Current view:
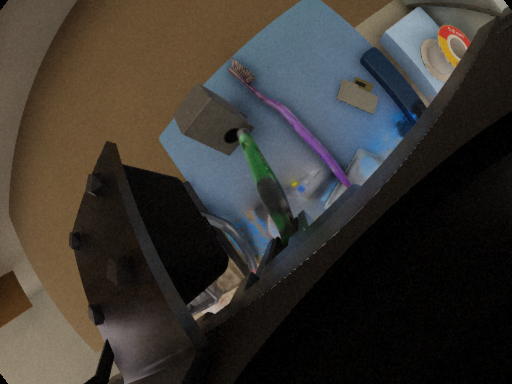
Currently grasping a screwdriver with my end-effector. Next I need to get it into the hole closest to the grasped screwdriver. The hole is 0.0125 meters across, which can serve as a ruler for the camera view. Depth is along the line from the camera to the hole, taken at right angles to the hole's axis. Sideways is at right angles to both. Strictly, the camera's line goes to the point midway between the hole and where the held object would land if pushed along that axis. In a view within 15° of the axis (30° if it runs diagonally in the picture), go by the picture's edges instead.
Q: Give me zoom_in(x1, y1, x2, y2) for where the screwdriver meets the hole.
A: zoom_in(190, 80, 290, 180)
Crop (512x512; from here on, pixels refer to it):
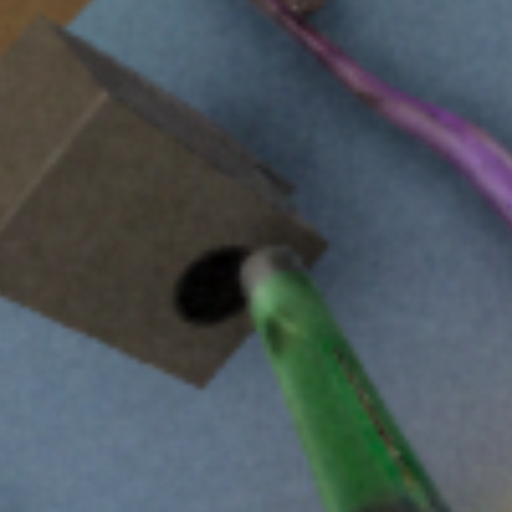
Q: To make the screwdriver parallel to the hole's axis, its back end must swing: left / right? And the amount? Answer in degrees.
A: right, 9°
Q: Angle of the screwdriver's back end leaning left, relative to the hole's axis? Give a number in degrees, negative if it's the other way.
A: 9
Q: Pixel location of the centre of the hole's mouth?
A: (218, 286)
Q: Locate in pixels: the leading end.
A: (267, 265)
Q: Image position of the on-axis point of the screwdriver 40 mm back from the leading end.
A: (362, 460)
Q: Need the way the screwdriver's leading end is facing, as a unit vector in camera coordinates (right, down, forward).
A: [-0.34, -0.78, 0.52]
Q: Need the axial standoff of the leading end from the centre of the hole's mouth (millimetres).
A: 2.5 mm
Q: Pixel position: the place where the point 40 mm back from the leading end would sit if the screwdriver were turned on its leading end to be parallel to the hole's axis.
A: (409, 438)
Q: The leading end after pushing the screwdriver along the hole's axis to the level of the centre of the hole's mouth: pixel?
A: (259, 256)
